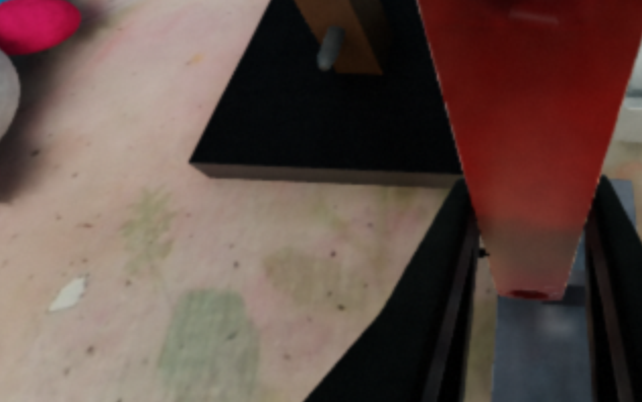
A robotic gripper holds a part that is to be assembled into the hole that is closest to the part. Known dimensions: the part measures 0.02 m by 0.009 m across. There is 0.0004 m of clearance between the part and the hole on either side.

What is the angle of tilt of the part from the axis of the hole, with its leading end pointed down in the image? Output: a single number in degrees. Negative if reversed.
0

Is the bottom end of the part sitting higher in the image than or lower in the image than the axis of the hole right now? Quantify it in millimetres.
1 mm higher

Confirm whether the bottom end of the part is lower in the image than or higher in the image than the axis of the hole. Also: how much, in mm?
1 mm higher

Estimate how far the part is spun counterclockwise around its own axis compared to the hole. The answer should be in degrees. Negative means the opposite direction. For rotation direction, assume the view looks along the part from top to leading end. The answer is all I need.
-1

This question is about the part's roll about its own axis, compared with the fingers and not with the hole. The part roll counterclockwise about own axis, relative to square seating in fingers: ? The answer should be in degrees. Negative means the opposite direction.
-1

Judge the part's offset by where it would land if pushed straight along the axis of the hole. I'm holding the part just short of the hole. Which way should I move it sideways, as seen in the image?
Right.

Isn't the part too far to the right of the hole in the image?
No
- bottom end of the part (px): (529, 283)
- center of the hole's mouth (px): (574, 287)
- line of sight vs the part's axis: 10 deg

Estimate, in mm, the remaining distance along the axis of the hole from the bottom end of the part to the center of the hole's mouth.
Hard to tell from nearly end-on: roughly 0 to 8 mm. A side view would settle it.
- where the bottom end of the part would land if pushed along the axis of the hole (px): (529, 284)
